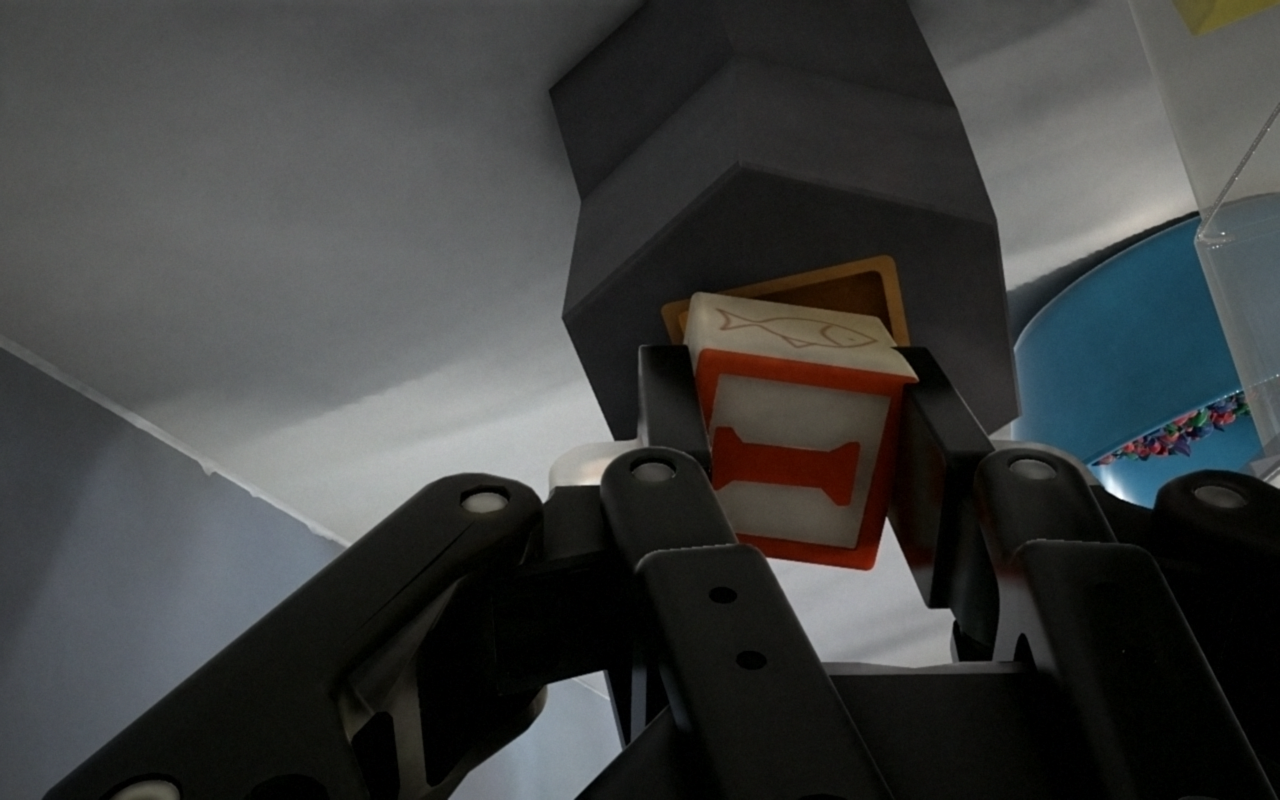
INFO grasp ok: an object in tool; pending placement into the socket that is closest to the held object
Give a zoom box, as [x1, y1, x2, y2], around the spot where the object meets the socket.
[490, 190, 970, 670]
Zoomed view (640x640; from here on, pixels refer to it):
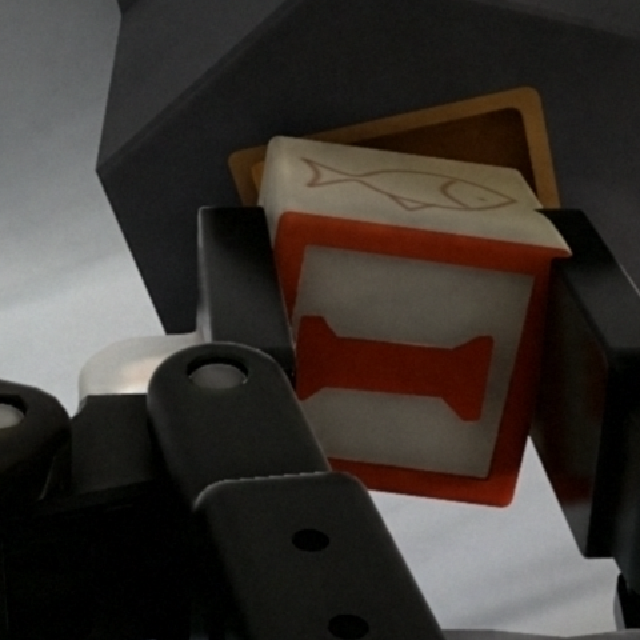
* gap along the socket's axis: 9.7 mm
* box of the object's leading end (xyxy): [230, 132, 521, 396]
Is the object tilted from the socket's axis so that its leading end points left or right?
left
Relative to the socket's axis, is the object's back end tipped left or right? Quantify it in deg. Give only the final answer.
right, 5°
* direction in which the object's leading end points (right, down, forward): [0.01, -0.33, 0.94]
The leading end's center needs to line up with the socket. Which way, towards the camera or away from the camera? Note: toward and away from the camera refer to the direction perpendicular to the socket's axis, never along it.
away
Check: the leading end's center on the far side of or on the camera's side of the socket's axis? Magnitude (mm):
camera's side, 3.8 mm
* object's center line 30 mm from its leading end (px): (399, 361)
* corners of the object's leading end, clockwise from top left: (267, 132), (521, 167), (471, 396), (230, 364)
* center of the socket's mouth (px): (409, 239)
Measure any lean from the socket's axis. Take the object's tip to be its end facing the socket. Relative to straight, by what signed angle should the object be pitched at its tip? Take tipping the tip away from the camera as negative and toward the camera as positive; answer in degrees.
+20°
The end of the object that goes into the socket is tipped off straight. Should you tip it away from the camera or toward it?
toward
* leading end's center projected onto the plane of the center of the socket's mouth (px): (369, 219)
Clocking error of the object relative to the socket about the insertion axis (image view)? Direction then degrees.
CW 25 deg
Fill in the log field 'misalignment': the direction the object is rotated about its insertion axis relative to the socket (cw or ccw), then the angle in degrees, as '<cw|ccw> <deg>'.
cw 25
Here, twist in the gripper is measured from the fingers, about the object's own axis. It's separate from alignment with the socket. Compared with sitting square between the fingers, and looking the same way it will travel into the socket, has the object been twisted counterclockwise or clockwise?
clockwise
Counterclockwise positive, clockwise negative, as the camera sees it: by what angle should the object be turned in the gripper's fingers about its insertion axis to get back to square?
7°
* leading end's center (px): (372, 268)
